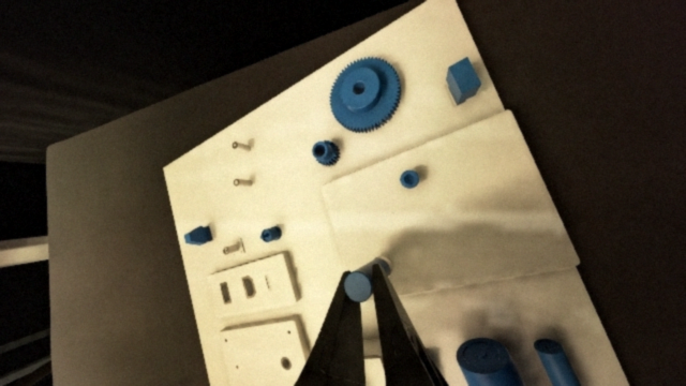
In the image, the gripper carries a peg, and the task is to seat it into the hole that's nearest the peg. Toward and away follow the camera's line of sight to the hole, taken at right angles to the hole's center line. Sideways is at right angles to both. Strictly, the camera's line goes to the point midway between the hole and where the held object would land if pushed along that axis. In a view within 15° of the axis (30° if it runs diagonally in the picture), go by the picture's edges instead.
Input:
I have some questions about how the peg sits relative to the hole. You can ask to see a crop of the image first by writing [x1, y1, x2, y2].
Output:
[330, 240, 440, 350]
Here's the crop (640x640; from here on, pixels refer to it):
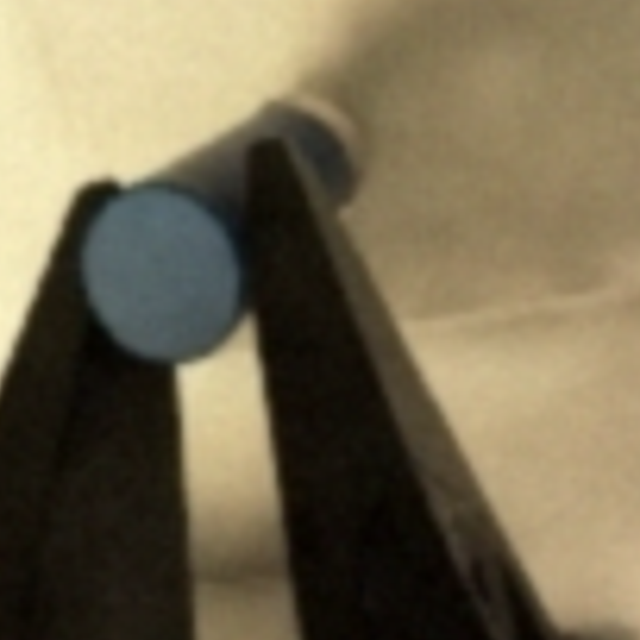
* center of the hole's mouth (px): (302, 156)
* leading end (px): (289, 169)
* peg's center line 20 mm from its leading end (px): (247, 204)
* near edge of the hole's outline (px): (331, 105)
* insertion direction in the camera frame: [0.36, 0.00, 0.93]
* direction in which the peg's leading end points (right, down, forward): [0.41, 0.14, 0.90]
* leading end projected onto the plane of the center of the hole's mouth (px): (303, 144)
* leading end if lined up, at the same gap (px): (288, 183)
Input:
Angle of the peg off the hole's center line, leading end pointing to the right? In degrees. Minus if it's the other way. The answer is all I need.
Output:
6.4
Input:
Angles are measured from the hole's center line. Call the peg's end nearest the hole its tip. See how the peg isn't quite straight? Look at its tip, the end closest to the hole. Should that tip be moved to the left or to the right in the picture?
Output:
Left
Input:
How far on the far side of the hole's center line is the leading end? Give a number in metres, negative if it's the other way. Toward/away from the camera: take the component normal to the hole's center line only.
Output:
-0.0016
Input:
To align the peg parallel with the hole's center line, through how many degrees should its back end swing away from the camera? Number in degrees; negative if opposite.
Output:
5.4
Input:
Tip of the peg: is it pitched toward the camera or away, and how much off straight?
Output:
Away, 5.4°
